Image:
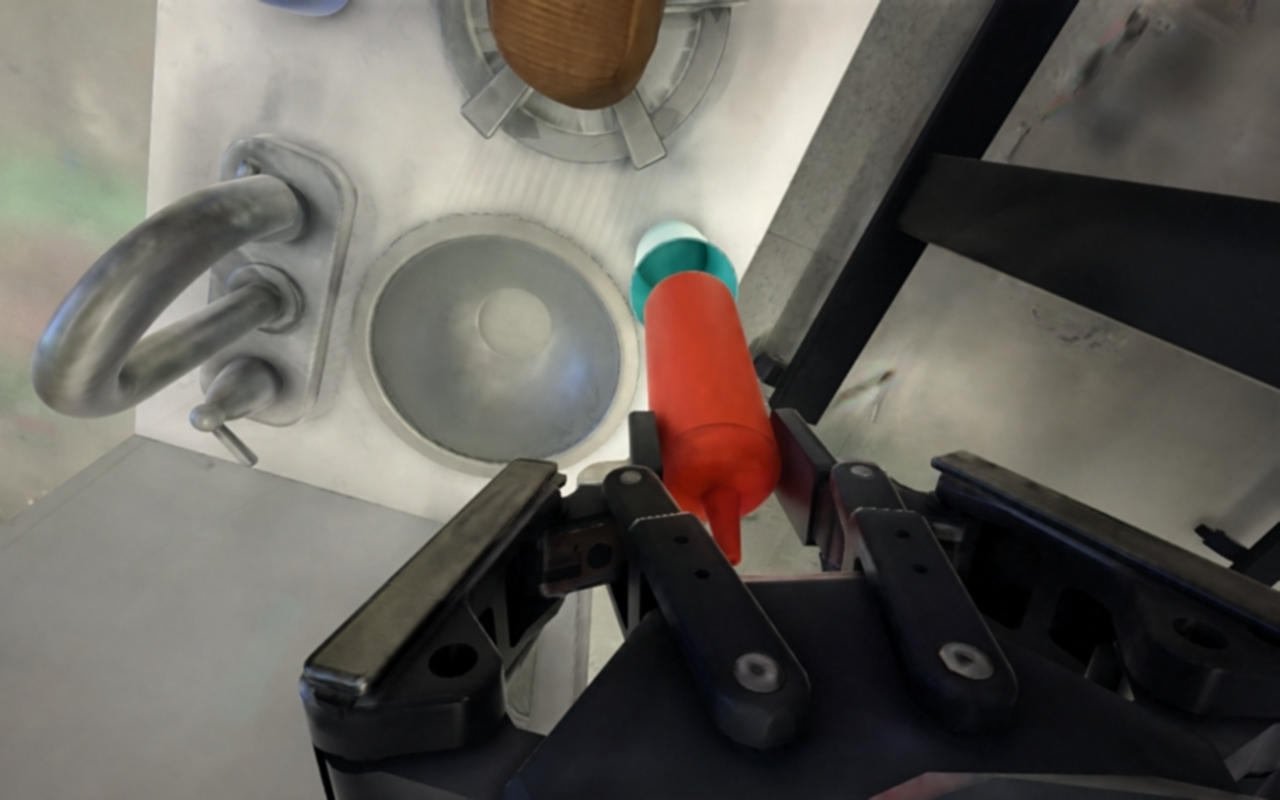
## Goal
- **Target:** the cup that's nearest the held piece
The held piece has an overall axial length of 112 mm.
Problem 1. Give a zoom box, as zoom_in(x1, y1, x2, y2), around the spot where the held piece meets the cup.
zoom_in(370, 0, 940, 570)
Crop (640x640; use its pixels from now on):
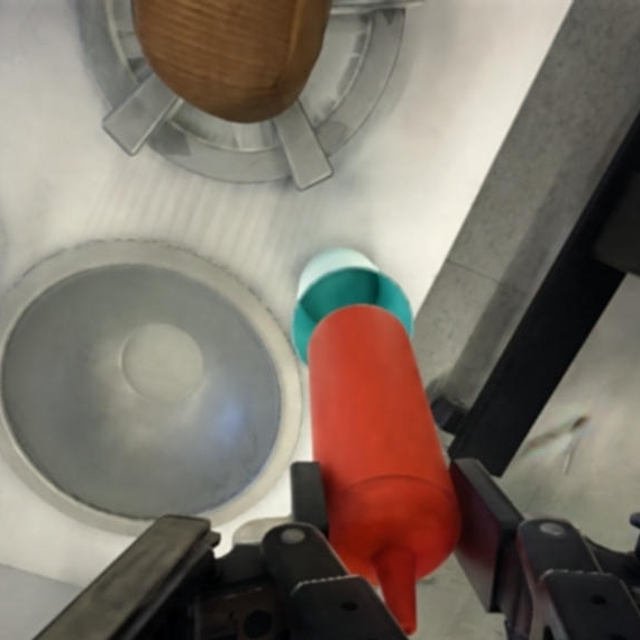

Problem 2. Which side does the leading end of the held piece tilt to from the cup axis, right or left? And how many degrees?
5 degrees right

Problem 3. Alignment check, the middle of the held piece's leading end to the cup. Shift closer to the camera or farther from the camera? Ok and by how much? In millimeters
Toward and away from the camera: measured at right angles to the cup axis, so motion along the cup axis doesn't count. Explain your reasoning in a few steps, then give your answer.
Leading end at [358, 348], cup at [352, 328]
Gap along the axis ≈ 42.2 mm
Pushed straight in, it lands at [346, 314]
Its miss has a component of 15.2 px closer to the camera
Scale that way ≈ 2.46 px/mm
Offset = 15.2 / 2.46 = 6.2 mm
Answer: 6.2 mm farther

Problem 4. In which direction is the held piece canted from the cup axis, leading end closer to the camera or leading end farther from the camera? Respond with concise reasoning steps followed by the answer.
Leading end at [358, 348]
50 mm back along its center line: [373, 442]
If it were straight, that would be at [378, 407]
The difference has a component of 33.3 px farther from the camera
At about 3.28 px/mm, that's 33.3 / 3.28 = 10.2 mm
Its tail end leans asin(10.2 / 50) = 12° that way, so its leading end points closer to the camera
Answer: Closer
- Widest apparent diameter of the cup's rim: 119 px
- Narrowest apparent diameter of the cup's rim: 113 px
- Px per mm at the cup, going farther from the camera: 2.4
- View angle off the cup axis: 18 degrees
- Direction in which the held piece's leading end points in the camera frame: [-0.02, -0.63, 0.77]
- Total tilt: 13 degrees
